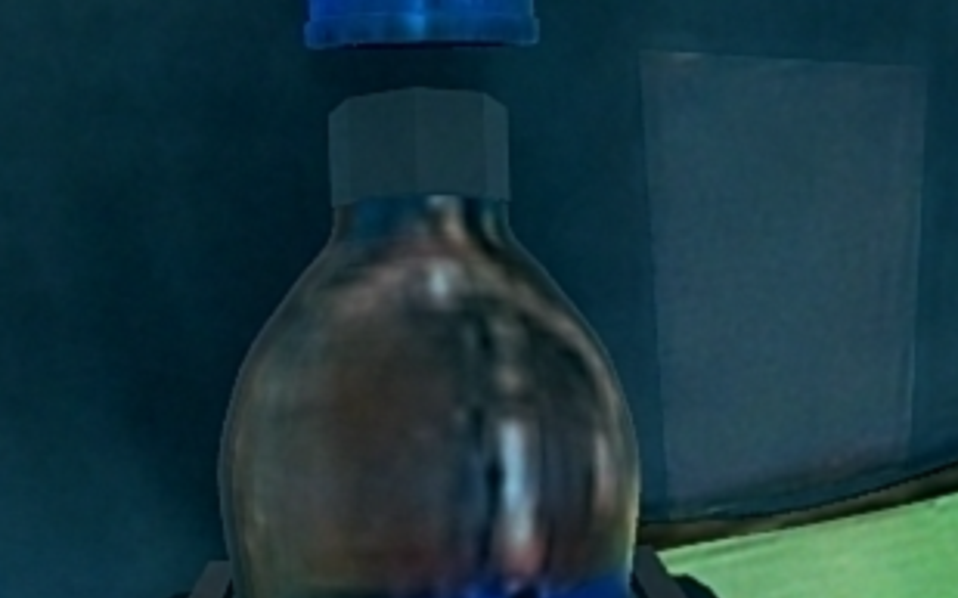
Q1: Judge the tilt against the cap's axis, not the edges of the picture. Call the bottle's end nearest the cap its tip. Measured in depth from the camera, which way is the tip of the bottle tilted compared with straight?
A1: Away from the camera
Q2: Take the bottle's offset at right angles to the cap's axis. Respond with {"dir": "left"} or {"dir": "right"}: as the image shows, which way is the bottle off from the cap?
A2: {"dir": "left"}
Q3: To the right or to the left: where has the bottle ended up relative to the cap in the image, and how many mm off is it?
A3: To the left, 1 mm
